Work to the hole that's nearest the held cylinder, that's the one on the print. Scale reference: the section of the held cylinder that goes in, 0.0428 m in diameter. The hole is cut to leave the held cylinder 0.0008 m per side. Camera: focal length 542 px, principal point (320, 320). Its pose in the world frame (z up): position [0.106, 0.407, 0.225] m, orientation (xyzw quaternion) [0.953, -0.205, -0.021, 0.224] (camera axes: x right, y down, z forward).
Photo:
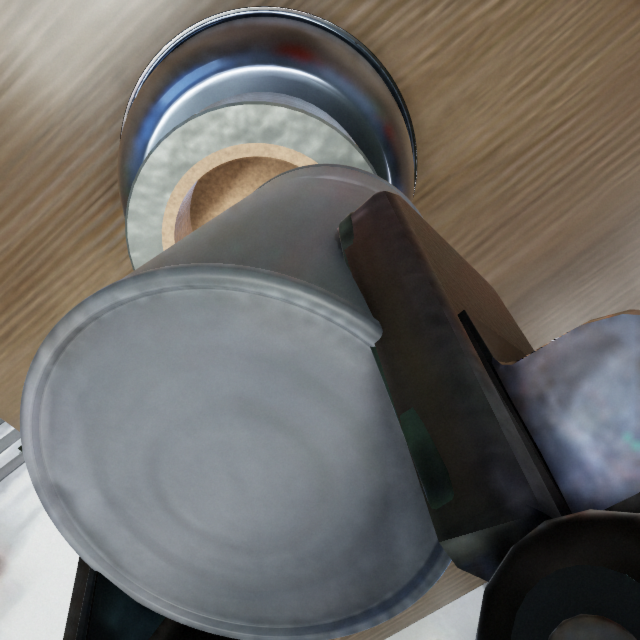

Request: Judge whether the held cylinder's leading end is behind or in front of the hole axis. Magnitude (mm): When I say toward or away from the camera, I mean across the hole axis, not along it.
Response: in front, 5.3 mm
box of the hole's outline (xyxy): [174, 157, 344, 319]
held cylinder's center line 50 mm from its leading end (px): (266, 409)
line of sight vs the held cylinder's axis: 20°
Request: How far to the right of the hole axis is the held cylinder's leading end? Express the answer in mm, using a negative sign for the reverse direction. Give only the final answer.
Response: 15.3
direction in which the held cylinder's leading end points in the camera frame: [0.16, -0.39, 0.91]
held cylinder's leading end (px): (328, 273)
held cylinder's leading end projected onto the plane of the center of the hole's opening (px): (319, 224)
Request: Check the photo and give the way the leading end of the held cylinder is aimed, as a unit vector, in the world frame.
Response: [0.17, -0.12, -0.98]
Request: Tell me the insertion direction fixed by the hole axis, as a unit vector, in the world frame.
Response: [0.00, 0.00, -1.00]
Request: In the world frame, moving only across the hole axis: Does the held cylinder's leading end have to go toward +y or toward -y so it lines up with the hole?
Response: +y
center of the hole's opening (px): (260, 243)
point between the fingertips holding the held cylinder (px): (278, 358)
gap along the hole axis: 35.7 mm
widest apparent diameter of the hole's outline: 171 px
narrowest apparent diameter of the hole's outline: 162 px
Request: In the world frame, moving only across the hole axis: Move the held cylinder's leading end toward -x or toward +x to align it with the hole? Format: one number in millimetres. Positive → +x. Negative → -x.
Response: -16.1
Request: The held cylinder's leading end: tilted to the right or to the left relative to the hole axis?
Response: right
